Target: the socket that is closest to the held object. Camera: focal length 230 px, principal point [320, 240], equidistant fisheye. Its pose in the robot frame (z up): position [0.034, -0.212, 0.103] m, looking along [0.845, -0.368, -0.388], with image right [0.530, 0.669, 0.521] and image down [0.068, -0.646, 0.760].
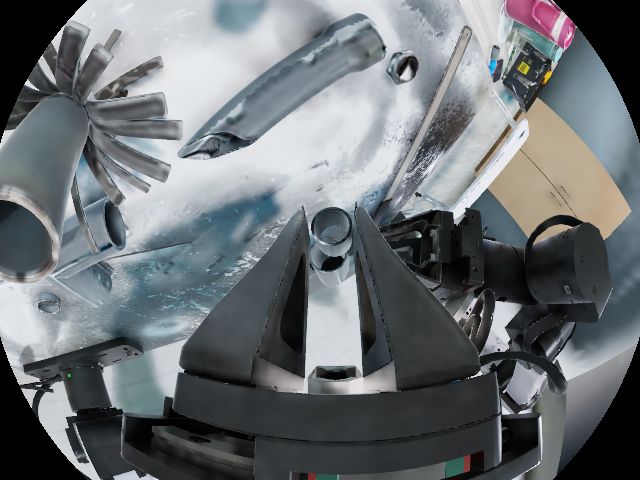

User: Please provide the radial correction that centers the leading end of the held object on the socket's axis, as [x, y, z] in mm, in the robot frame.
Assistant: [-1.8, -3.3, -8.4]
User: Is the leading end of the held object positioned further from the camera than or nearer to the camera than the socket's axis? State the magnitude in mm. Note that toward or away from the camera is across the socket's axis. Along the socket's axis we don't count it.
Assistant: Nearer, 6.7 mm
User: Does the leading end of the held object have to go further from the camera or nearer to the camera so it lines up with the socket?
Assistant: Further
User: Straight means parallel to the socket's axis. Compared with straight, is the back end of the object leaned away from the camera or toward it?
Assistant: Toward the camera
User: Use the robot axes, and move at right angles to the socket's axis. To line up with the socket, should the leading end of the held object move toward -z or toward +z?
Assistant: -z
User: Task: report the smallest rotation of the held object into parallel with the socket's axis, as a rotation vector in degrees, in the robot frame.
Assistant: [-3, -5, -3]
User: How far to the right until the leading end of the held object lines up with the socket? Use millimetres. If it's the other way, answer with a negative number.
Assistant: -6.4
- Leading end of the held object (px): [334, 240]
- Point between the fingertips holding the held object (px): [330, 217]
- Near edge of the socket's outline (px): [331, 270]
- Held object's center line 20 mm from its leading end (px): [331, 228]
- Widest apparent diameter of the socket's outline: 34 px
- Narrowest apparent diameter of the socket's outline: 32 px
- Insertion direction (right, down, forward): [0.13, 0.39, 0.91]
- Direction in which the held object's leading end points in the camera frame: [0.13, 0.27, 0.95]
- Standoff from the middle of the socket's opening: 37.6 mm
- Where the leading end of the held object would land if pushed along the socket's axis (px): [338, 260]
